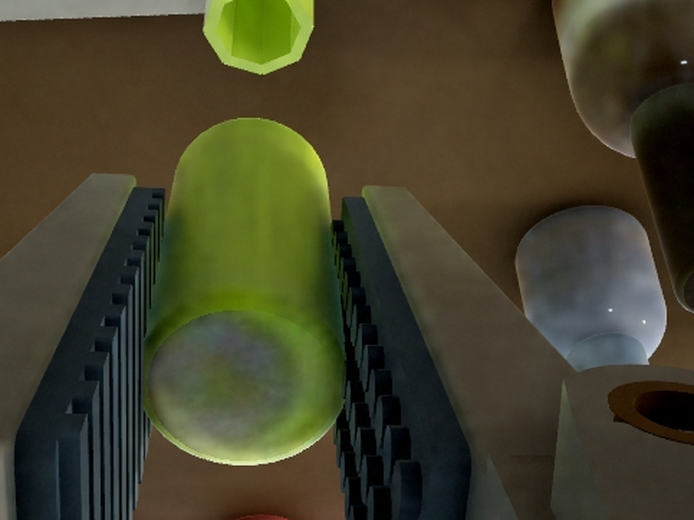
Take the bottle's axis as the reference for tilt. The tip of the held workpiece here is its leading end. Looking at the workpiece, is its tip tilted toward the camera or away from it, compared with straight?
away

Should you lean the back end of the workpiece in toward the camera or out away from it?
away

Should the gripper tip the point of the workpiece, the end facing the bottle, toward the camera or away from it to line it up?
Toward the camera

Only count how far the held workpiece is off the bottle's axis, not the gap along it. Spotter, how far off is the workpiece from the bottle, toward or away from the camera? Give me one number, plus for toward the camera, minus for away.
-6.1 mm

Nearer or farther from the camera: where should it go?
nearer
